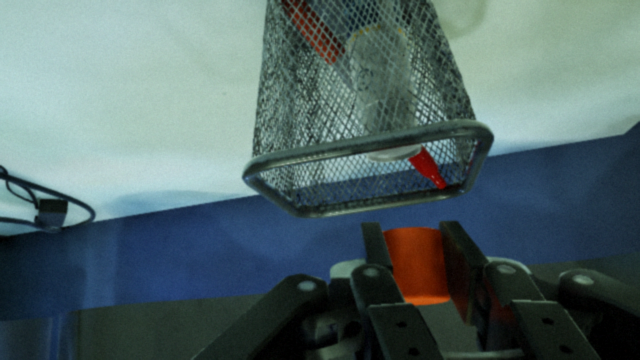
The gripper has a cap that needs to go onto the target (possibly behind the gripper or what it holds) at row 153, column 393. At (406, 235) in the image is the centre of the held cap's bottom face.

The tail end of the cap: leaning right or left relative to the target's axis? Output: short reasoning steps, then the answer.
Leading end at (406, 235)
20 mm back along its center line: (412, 288)
If it were straight, that would be at (415, 288)
The difference has a component of 3.1 px left
At about 2.69 px/mm, that's 3.1 / 2.69 = 1.2 mm
Its tail end leans asin(1.2 / 20) = 3° that way, so its leading end points right
Answer: left

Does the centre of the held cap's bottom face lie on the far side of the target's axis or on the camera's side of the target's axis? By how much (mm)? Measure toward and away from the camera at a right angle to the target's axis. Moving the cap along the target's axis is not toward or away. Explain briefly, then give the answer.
Leading end at (406, 235), target at (393, 153)
Gap along the axis ≈ 36.0 mm
Pushed straight on, it lands at (393, 150)
Its miss has a component of 3.0 px towards the camera
Scale that way ≈ 0.78 px/mm
Offset = 3.0 / 0.78 = 3.8 mm
Answer: 3.8 mm to the camera's side

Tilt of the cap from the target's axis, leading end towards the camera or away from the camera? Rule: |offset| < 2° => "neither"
away

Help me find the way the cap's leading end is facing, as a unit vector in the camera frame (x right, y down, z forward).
[-0.02, -0.93, 0.37]

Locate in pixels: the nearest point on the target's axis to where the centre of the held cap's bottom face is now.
(407, 237)

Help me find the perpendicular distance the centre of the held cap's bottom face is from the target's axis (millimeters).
3.8
